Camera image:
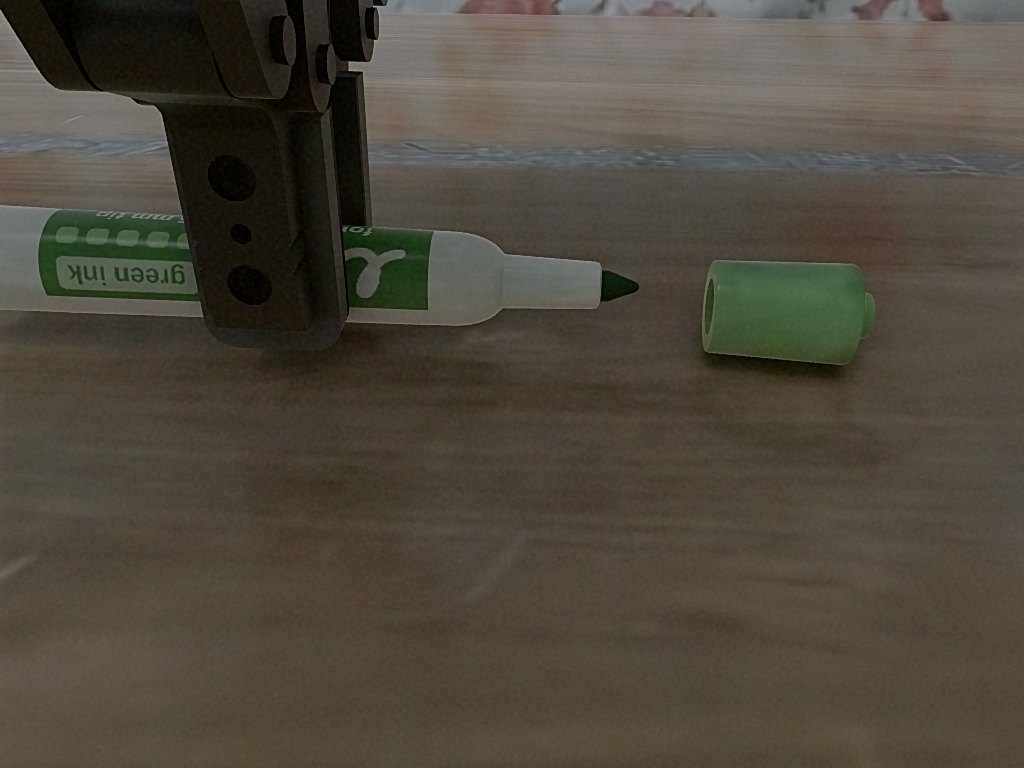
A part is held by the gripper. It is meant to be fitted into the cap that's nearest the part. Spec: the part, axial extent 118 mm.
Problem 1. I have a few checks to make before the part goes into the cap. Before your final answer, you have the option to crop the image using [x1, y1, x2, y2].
[370, 100, 730, 460]
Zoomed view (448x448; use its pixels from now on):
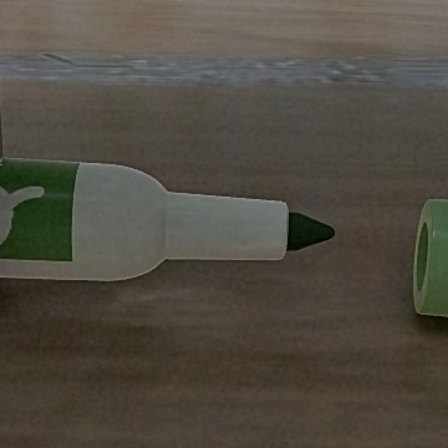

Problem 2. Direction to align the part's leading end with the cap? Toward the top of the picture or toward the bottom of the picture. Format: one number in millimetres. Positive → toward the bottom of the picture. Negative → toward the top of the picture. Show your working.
Leading end at (334, 233), cap at (422, 256)
Gap along the axis ≈ 12.2 mm
Pushed straight in, it lands at (424, 238)
Its miss has a component of 18.8 px toward the top of the picture
Scale that way ≈ 7.37 px/mm
Offset = 18.8 / 7.37 = 2.6 mm
Answer: 2.6

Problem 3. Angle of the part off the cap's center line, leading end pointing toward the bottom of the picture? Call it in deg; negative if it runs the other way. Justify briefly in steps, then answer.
Leading end at (334, 233)
30 mm back along its center line: (115, 223)
If it were straight, that would be at (117, 220)
The difference has a component of 2.8 px toward the bottom of the picture
At about 7.26 px/mm, that's 2.8 / 7.26 = 0.4 mm
Its back end leans asin(0.4 / 30) = 1° that way, so its leading end points toward the top of the picture
Answer: -1
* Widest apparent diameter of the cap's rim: 71 px
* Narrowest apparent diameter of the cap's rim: 10 px
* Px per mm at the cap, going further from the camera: 1.0
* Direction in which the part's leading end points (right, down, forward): [1.00, 0.05, -0.02]
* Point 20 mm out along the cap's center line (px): (276, 248)
